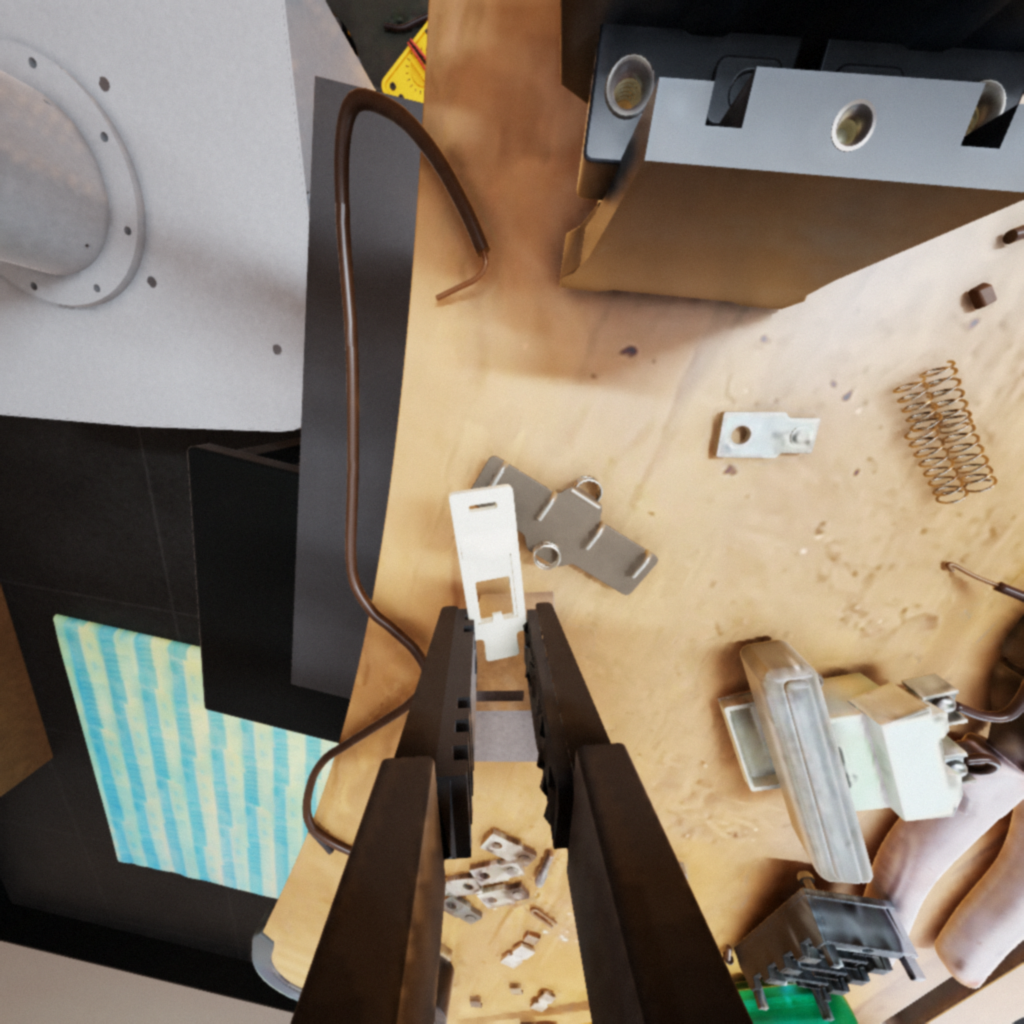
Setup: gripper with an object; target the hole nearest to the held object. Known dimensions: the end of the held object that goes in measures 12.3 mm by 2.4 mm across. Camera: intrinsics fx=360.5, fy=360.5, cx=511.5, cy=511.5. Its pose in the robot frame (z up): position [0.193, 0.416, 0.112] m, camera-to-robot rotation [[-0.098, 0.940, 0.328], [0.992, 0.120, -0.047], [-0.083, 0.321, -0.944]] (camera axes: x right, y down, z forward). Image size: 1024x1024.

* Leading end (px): (502, 655)
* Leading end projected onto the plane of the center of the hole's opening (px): (507, 694)
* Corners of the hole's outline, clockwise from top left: (470, 691), (524, 690), (523, 700), (468, 701)
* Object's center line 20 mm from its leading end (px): (492, 577)
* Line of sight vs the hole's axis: 45 degrees
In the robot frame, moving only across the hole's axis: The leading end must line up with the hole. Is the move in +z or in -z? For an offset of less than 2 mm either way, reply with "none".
none
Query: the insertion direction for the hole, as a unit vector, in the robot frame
[0.98, 0.20, 0.00]
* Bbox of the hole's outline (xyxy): [468, 690, 524, 701]
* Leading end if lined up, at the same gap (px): (490, 656)
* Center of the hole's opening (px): (496, 695)
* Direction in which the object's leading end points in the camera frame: [0.10, 0.94, 0.32]
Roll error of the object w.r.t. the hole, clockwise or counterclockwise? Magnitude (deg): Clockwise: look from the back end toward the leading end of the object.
16 degrees counterclockwise
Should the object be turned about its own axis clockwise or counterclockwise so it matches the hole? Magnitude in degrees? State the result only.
16 degrees clockwise
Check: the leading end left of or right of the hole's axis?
Right
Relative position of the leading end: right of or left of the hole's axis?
Right
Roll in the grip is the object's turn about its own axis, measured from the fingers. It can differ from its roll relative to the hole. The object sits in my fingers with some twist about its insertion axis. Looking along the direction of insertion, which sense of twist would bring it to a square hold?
Clockwise
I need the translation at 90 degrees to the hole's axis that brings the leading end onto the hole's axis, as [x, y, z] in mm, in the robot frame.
[0.5, -2.6, 0.4]
